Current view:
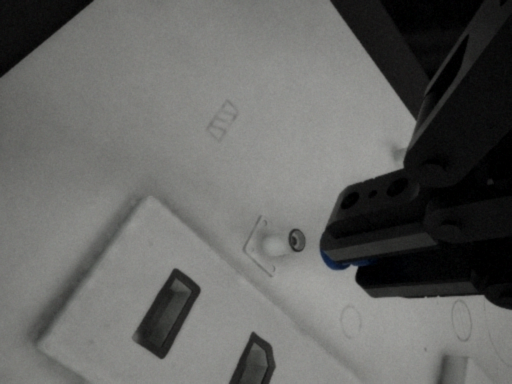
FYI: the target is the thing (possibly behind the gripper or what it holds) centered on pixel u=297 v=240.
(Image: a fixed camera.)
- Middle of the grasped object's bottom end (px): [333, 249]
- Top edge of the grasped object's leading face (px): [329, 228]
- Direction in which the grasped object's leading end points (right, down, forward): [-0.63, 0.22, 0.75]
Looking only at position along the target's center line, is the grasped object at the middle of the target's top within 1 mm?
No
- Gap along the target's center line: 12 mm
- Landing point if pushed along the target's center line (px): [306, 253]
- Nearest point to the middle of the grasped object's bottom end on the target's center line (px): [324, 235]
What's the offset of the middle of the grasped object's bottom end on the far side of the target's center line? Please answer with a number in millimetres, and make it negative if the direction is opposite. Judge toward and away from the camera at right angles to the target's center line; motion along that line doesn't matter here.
3
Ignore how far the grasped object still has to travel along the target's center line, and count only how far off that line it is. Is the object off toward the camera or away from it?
away
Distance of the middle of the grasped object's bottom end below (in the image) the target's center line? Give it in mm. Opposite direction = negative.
5
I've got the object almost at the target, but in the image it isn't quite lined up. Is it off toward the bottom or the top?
bottom
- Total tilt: 2°
